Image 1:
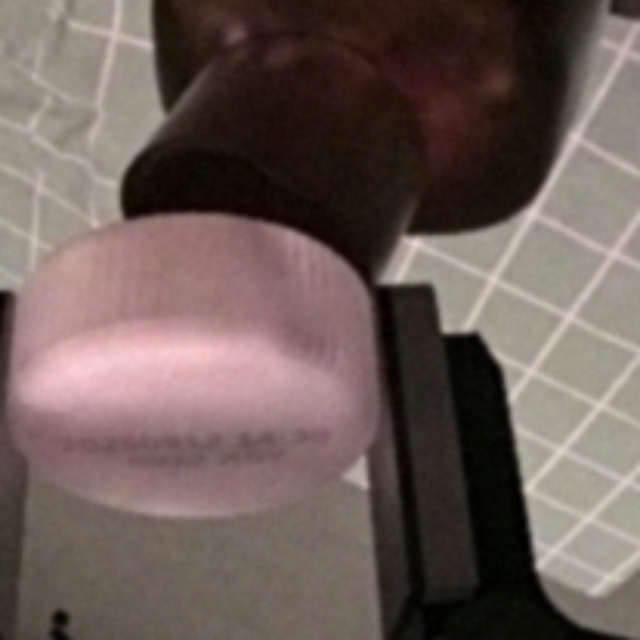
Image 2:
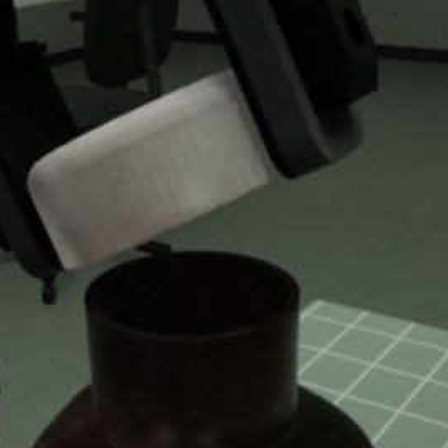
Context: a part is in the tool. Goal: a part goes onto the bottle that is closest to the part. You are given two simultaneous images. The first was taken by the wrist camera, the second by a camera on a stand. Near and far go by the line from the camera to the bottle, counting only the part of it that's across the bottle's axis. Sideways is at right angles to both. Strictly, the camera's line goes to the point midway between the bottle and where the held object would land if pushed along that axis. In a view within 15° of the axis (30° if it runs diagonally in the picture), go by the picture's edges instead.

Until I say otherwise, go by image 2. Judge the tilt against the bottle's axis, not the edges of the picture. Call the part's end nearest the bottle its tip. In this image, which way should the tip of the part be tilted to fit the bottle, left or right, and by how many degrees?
Left, 23 degrees
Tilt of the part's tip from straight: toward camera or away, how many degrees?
Toward, 15°
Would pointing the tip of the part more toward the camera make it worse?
Yes
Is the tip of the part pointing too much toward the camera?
Yes
